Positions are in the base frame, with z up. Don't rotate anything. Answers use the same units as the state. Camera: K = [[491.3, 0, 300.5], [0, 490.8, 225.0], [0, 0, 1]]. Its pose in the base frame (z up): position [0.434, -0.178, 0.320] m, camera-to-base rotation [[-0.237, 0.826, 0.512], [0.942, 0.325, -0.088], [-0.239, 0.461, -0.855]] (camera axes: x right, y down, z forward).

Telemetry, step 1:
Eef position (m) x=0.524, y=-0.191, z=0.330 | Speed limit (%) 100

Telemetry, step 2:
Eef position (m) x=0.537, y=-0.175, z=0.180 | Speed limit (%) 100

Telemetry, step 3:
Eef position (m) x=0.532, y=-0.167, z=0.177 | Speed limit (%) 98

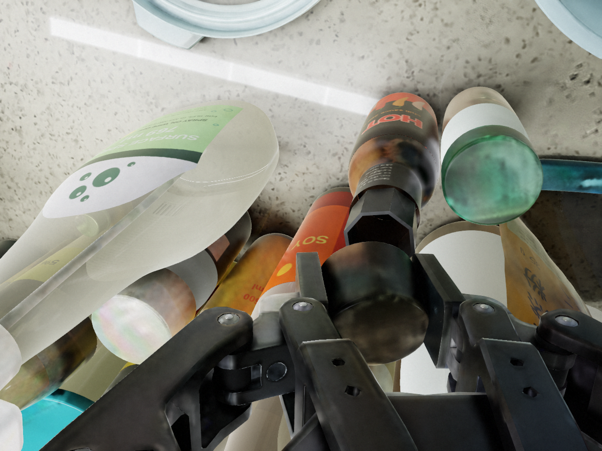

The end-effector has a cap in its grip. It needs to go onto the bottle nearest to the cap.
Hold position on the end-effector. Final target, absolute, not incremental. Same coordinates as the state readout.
x=0.532, y=-0.167, z=0.177
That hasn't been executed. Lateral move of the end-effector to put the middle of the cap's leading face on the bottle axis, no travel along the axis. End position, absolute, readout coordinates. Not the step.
x=0.530, y=-0.165, z=0.177
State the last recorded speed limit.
98%
